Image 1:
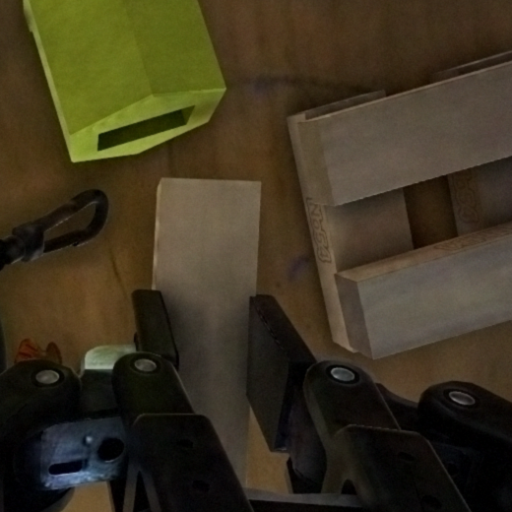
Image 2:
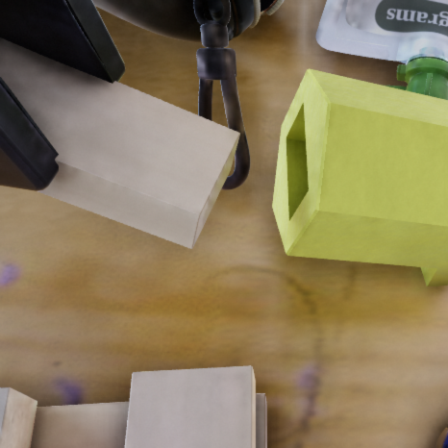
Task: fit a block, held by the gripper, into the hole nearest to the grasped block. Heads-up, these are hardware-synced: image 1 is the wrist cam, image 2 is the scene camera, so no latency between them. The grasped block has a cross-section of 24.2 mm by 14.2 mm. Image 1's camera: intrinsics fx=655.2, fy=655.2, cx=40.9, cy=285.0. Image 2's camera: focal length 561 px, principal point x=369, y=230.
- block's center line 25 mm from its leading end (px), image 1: x=201, y=281
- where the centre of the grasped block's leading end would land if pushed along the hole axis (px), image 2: x=298, y=200
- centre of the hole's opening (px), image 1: x=144, y=129
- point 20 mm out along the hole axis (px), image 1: x=166, y=201
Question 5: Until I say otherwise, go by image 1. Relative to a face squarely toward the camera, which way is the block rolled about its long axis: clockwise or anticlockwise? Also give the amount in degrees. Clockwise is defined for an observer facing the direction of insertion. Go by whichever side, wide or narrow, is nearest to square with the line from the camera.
clockwise, 7.6°
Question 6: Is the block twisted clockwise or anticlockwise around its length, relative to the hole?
anticlockwise
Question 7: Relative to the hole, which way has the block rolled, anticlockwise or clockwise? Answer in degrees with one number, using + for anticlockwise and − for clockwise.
+2.7
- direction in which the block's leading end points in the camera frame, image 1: [0.06, -1.00, 0.03]
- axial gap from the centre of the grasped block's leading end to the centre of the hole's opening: 18.6 mm
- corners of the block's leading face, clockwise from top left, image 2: x=241, y=132, x=230, y=170, x=192, y=250, x=199, y=215
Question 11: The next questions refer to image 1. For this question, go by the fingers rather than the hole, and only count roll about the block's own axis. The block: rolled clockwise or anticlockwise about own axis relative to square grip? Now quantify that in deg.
anticlockwise, 3.5°
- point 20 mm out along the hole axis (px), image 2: x=211, y=148
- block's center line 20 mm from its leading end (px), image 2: x=126, y=154
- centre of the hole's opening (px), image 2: x=296, y=161
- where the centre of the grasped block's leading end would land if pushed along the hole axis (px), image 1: x=185, y=116
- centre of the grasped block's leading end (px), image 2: x=216, y=190
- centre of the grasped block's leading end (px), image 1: x=206, y=184
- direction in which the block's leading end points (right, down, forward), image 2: [0.91, 0.37, 0.18]
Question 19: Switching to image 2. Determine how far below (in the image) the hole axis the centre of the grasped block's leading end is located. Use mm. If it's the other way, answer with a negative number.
+9.1
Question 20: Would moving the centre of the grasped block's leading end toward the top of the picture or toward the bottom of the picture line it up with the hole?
up
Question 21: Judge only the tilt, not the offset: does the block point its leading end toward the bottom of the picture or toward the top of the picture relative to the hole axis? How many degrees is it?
down, 14.3°
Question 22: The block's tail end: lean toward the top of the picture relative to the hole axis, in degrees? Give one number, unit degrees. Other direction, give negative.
+14.3
